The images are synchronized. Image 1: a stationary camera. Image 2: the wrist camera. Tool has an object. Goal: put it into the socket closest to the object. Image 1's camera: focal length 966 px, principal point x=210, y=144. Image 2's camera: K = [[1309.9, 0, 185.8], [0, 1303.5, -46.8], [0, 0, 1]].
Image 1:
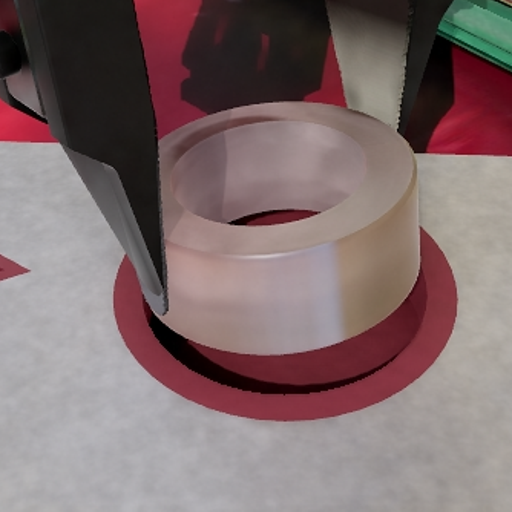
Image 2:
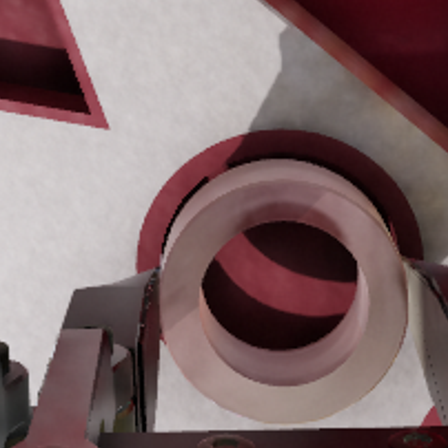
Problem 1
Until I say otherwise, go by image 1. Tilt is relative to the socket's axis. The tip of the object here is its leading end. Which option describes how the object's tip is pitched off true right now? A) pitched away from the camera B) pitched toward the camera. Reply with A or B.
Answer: B
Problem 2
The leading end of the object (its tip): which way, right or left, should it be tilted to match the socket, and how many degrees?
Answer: Left, 5°
